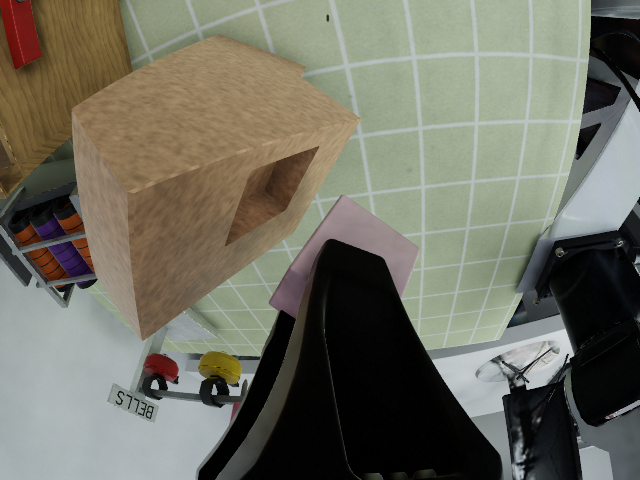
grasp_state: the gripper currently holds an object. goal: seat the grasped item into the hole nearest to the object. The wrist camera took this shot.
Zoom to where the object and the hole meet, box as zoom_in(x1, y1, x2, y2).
zoom_in(110, 110, 410, 410)
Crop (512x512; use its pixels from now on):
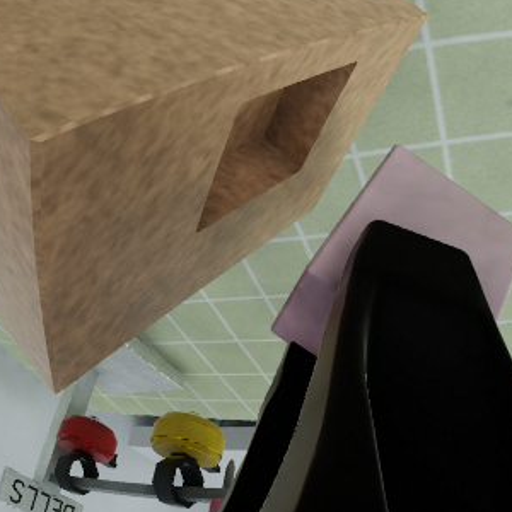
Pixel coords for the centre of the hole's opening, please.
[276, 144]
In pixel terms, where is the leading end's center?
[329, 239]
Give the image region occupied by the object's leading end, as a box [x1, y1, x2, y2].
[267, 140, 397, 331]
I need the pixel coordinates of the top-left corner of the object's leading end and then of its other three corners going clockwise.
[397, 140], [345, 222], [267, 331], [304, 267]
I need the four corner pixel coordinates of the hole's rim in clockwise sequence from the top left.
[240, 103], [358, 60], [299, 171], [194, 234]
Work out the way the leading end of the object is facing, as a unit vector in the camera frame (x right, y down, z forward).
[-0.82, -0.57, 0.00]
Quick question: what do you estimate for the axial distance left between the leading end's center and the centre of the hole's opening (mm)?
24.5 mm
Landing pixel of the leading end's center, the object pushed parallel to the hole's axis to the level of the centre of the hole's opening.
[247, 163]
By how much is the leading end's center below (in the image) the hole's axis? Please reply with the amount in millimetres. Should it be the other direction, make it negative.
7.5
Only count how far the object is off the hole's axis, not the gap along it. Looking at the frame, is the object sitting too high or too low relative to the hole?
Too low
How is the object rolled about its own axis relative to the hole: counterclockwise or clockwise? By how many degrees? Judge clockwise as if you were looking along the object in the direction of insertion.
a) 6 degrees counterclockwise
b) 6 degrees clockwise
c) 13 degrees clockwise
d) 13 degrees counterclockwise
d
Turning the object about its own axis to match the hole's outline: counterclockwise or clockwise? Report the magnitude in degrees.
clockwise, 13 degrees
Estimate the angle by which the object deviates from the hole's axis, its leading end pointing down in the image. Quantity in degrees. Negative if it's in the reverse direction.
8
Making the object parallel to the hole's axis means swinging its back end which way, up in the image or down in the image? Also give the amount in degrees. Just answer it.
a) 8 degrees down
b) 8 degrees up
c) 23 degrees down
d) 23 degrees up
a
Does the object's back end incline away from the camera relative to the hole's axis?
yes
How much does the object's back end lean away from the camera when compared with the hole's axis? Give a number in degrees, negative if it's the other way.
8
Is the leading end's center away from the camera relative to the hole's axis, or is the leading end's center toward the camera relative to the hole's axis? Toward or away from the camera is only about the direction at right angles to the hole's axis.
toward
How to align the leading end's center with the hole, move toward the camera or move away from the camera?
away
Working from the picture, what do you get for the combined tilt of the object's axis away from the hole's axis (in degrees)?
11 degrees
